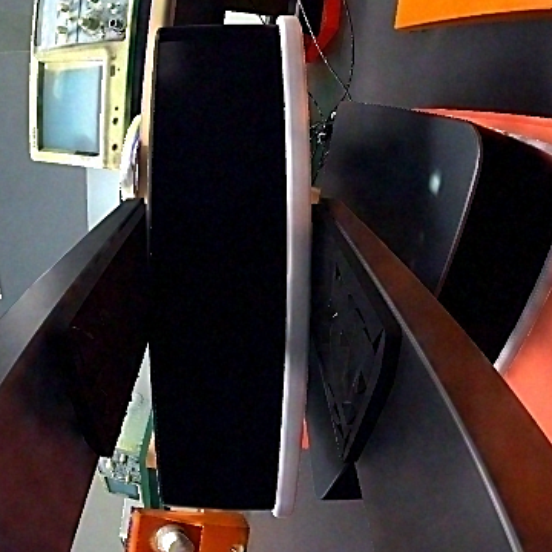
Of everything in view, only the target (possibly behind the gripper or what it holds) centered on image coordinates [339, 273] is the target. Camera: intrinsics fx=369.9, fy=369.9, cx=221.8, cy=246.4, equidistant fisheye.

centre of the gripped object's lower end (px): (281, 264)
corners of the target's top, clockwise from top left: (337, 98), (488, 122), (314, 510), (289, 318)
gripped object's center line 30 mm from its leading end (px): (187, 264)
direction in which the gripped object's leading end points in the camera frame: [1.00, 0.00, -0.04]
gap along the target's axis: 19 mm
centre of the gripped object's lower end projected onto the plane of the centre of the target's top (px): (339, 272)
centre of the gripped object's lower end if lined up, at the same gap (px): (281, 266)
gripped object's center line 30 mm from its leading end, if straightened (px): (187, 251)
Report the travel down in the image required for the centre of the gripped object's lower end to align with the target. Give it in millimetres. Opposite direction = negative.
0
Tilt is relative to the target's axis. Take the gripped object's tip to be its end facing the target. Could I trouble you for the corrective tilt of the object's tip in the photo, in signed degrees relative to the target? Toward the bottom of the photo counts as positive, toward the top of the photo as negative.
+7.9°
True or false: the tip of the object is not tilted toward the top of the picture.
False
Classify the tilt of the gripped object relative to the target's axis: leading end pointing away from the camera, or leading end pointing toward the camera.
toward
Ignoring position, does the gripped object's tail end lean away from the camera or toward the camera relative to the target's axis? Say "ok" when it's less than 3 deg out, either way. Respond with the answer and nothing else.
ok
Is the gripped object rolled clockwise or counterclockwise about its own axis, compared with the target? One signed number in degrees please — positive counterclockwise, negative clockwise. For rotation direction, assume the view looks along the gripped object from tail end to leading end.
23.0
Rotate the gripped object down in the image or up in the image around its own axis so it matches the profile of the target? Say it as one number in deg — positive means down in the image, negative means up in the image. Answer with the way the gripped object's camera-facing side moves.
23.0
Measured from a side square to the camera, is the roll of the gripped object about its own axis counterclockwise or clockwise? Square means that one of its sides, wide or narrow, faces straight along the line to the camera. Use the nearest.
clockwise
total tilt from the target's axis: 8.2 deg
